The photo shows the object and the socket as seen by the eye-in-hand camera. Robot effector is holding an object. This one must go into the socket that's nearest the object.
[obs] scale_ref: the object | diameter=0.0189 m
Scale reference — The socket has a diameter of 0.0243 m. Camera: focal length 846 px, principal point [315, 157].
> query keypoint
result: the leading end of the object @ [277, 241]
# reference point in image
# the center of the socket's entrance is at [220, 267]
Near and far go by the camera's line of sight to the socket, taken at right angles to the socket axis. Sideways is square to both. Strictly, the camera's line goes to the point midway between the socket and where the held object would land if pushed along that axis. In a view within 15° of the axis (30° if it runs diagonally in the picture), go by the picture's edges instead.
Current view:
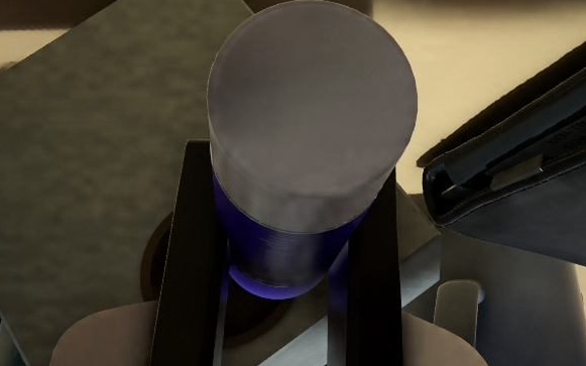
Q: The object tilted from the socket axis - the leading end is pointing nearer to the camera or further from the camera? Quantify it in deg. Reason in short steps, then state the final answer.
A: Leading end at [277, 241]
50 mm back along its center line: [300, 150]
If it were straight, that would be at [207, 89]
The difference has a component of 92.2 px nearer to the camera
At about 8.1 px/mm, that's 92.2 / 8.1 = 11.4 mm
Its tail end leans asin(11.4 / 50) = 13° that way, so its leading end points further from the camera
=> Further, 13°

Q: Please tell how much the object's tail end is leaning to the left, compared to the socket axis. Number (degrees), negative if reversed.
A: -6
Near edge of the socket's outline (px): [254, 327]
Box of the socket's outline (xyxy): [150, 200, 291, 338]
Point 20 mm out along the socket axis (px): [191, 226]
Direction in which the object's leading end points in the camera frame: [-0.09, 0.29, 0.95]
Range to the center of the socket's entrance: 14.6 cm
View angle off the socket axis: 22°
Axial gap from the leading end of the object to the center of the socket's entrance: 6.1 mm
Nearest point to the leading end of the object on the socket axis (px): [212, 255]
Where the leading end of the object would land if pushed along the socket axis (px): [283, 253]
